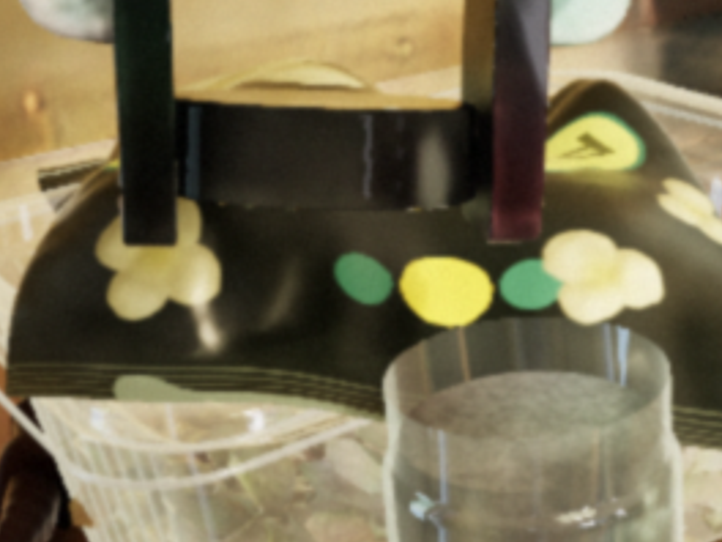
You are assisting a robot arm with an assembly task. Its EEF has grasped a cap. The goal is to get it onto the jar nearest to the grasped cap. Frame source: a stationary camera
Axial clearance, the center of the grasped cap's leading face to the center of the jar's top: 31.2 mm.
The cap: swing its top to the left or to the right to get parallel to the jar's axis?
Left
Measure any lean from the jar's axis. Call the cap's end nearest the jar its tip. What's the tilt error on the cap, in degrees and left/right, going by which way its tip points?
7° left
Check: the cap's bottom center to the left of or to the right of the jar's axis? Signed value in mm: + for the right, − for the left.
-26.6
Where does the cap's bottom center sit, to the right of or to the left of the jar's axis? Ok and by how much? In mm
26.6 mm left
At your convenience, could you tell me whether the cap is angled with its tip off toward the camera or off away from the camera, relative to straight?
Toward
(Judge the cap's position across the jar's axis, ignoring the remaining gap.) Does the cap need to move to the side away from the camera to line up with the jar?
No
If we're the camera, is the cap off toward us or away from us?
away from us
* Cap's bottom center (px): [318, 191]
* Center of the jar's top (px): [529, 427]
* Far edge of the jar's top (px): [517, 371]
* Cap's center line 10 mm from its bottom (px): [319, 119]
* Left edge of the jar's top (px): [396, 438]
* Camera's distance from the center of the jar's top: 22.2 cm
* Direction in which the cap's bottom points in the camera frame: [-0.04, 0.98, 0.20]
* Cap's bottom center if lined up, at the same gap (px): [516, 215]
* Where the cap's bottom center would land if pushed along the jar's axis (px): [340, 390]
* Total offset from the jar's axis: 31.6 mm
